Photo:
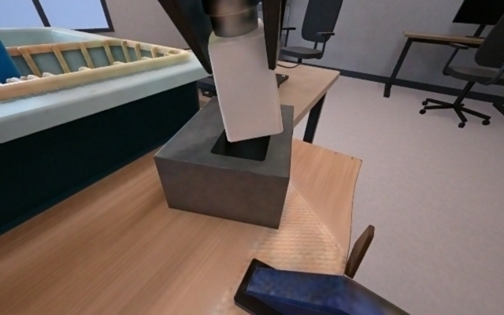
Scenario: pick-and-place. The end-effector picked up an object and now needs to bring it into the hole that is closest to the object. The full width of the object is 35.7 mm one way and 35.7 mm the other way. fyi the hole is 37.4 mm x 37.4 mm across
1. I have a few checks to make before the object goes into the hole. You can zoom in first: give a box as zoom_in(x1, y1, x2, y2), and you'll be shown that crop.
zoom_in(150, 0, 370, 220)
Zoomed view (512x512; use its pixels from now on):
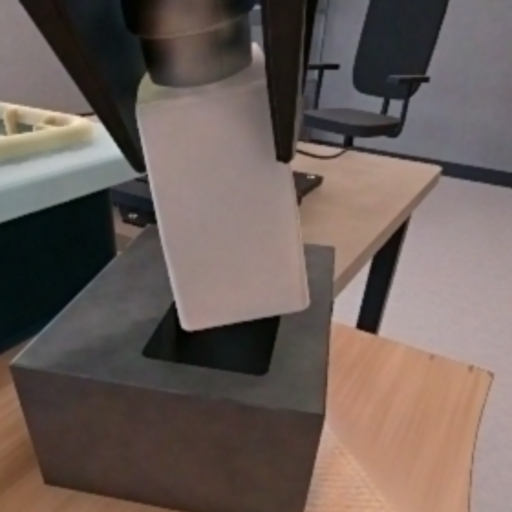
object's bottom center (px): (239, 282)
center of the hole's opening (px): (216, 332)
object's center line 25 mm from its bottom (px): (225, 205)
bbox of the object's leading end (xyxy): [179, 239, 311, 334]
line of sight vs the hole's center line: 57.2°
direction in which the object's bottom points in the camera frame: [0.15, 0.66, 0.73]
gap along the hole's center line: 16 mm
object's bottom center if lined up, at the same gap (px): (217, 284)
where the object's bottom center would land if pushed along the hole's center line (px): (236, 329)

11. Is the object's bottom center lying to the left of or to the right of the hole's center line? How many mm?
right, 6 mm

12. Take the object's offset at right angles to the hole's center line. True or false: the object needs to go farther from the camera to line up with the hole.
False

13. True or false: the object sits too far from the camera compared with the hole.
True

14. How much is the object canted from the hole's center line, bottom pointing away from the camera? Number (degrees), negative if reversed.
11.0

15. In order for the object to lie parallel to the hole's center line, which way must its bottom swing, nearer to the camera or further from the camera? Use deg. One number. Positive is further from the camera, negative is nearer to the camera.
-11.0

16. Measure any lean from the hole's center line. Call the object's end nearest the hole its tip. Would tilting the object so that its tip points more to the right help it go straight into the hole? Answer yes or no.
no

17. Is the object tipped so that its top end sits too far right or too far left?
left

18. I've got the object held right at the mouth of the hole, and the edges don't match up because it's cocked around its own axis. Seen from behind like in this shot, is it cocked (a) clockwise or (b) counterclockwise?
b

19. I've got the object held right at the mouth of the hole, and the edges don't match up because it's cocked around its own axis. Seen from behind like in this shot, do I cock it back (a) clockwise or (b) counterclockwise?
a

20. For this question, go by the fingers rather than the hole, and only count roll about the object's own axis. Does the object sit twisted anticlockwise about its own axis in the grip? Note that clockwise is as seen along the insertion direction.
yes
